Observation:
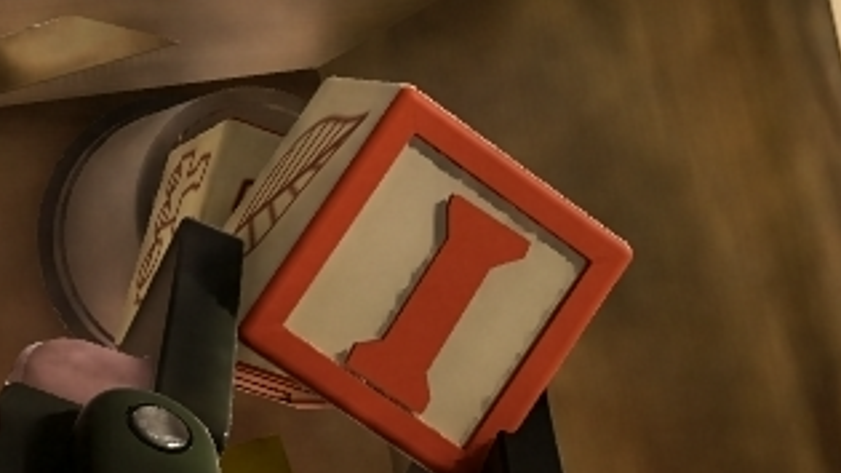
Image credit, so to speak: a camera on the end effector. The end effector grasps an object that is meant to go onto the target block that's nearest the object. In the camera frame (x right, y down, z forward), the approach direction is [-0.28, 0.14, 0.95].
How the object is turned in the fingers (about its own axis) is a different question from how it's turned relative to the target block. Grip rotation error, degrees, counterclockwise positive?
-11.5°
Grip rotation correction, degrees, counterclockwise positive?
+11.5°
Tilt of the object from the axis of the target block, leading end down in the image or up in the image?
Up
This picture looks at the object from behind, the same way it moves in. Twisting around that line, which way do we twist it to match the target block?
Counterclockwise.
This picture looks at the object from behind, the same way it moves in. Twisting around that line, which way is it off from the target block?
Clockwise.
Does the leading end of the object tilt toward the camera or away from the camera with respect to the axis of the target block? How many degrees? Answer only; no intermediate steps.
8.4 degrees away
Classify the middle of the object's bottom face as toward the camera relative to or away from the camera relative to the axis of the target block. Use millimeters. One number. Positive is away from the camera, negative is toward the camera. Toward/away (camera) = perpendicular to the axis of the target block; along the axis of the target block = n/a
-0.3
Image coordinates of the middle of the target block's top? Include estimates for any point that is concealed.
[306, 262]
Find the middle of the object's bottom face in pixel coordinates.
[356, 252]
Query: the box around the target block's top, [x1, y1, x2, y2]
[163, 112, 440, 412]
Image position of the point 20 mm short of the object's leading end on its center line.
[408, 278]
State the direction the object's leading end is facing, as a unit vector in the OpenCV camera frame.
[-0.18, -0.08, 0.98]
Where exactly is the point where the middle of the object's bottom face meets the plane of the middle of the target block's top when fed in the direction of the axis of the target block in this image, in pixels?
[304, 264]
